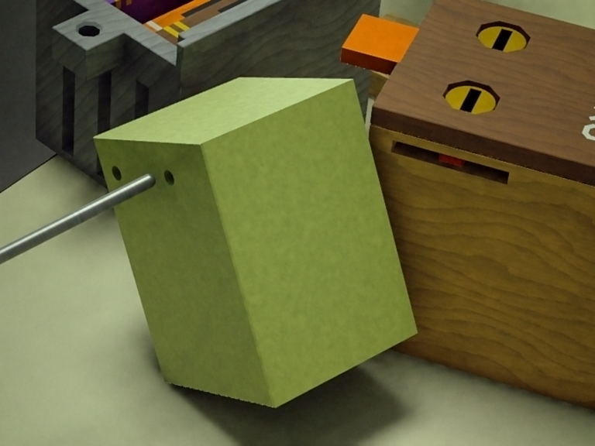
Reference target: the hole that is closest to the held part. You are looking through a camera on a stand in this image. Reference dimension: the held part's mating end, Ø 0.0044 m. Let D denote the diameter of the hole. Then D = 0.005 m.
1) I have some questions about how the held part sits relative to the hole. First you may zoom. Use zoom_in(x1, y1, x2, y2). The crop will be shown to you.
zoom_in(40, 100, 190, 250)
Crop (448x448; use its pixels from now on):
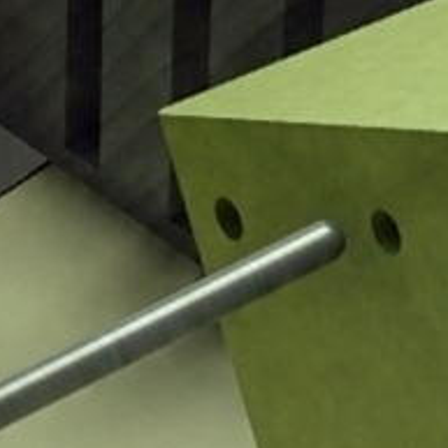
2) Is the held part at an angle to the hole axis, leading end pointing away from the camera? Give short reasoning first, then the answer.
If it were straight, the held part would be seen about 60° from end-on
It's seen about 70° from end-on
Its back end leans 70 - 60 = 10° away from the camera, so its leading end points towards the camera
Answer: no
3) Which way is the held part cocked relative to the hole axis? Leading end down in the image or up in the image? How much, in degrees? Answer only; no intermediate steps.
up, 3°
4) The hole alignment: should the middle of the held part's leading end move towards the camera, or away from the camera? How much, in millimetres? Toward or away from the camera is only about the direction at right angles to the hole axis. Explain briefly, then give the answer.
Leading end at (342, 233), hole at (386, 232)
Gap along the axis ≈ 2.7 mm
Pushed straight in, it lands at (364, 224)
Its miss has a component of 16.8 px away from the camera
Scale that way ≈ 4.92 px/mm
Offset = 16.8 / 4.92 = 3.4 mm
Answer: towards, 3.4 mm
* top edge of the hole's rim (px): (376, 209)
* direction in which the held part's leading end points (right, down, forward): [0.81, -0.43, 0.40]
